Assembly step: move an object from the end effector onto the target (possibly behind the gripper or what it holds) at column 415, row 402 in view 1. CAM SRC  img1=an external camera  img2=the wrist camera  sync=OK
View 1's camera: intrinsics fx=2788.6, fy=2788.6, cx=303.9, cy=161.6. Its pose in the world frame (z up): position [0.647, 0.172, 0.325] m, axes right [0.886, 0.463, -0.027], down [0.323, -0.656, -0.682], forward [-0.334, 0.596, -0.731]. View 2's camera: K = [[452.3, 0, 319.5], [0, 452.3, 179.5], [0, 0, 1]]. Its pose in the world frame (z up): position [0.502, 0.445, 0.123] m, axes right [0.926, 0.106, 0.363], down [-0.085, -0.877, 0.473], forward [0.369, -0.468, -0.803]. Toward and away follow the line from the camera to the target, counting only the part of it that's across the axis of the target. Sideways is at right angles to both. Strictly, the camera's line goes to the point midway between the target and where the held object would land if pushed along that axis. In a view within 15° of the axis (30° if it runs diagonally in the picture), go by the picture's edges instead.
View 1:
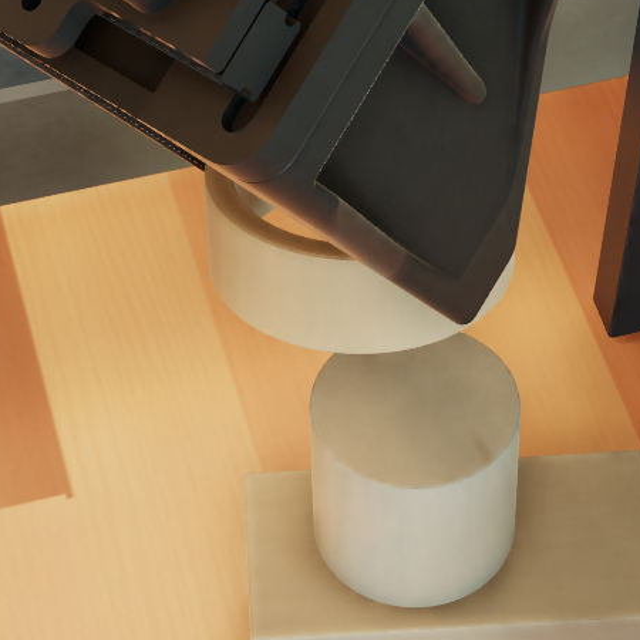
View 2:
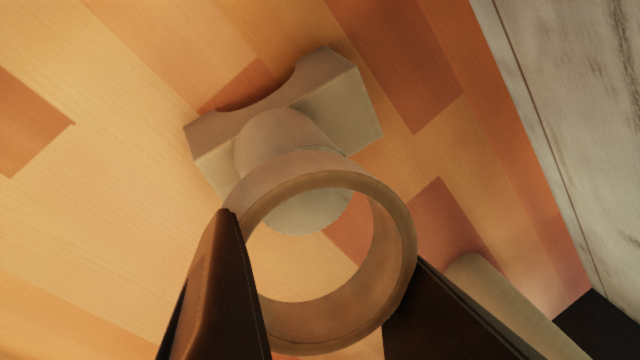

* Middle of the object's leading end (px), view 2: (304, 236)
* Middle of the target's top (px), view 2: (307, 192)
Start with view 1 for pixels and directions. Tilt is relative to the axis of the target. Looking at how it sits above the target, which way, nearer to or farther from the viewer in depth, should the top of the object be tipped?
Toward the viewer
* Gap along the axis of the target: 22.3 mm
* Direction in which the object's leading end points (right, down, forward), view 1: [0.02, 0.82, 0.57]
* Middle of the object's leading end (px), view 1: (361, 260)
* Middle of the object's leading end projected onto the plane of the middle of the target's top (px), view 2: (276, 188)
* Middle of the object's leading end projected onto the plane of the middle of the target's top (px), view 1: (363, 366)
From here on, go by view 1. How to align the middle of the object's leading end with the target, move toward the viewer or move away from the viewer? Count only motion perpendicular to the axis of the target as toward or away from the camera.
Toward
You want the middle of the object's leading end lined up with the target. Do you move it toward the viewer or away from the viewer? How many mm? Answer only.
Toward, 6.3 mm
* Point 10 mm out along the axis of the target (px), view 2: (321, 212)
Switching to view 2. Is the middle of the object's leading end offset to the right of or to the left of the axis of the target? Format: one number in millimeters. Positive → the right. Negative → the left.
-6.4
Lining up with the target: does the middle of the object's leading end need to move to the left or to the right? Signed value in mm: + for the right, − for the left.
6.4
